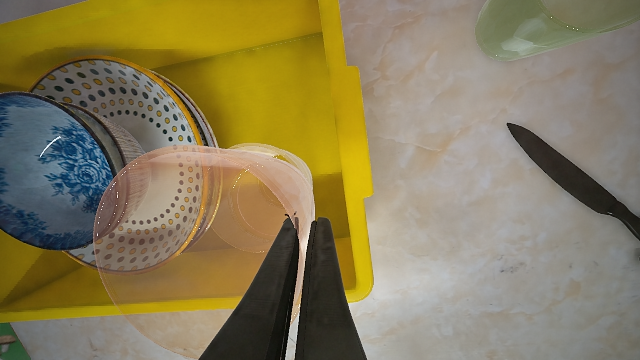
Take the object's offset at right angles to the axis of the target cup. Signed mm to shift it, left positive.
15.6 mm
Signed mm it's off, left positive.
-15.6 mm
